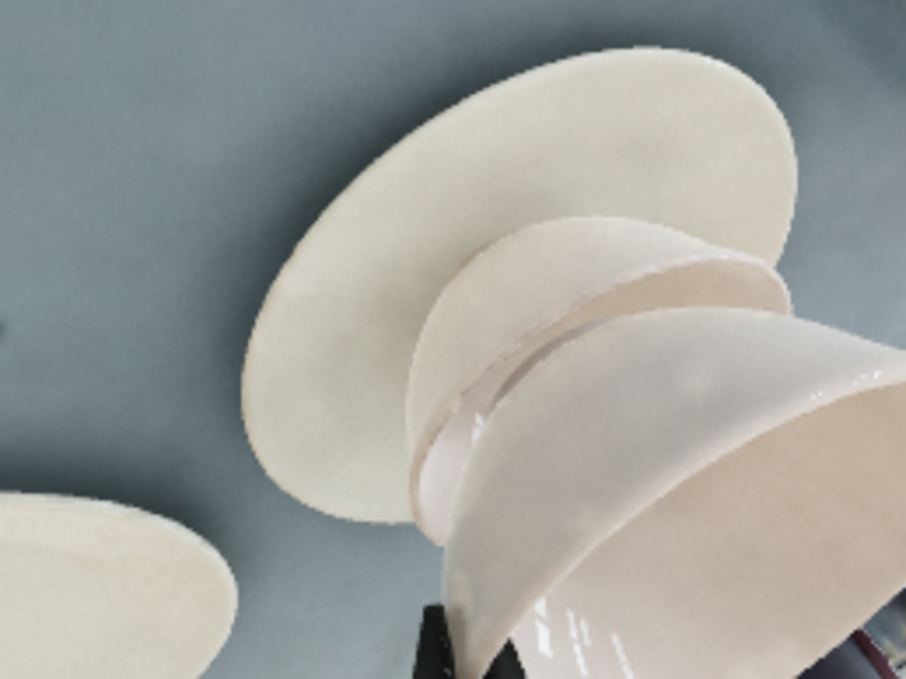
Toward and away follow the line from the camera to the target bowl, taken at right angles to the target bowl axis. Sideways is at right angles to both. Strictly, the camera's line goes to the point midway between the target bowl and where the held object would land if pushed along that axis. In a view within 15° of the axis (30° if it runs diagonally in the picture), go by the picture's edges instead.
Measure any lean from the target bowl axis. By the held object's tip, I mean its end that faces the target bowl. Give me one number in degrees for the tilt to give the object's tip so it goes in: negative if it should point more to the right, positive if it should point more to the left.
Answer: -2°

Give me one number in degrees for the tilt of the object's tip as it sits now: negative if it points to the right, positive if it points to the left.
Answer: +2°

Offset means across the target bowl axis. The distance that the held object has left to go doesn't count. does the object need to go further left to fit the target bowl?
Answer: no

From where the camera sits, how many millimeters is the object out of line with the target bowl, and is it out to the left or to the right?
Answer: 3 mm, to the left

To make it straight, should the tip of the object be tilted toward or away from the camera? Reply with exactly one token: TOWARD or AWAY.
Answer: TOWARD

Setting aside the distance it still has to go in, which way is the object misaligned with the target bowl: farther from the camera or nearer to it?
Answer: Nearer
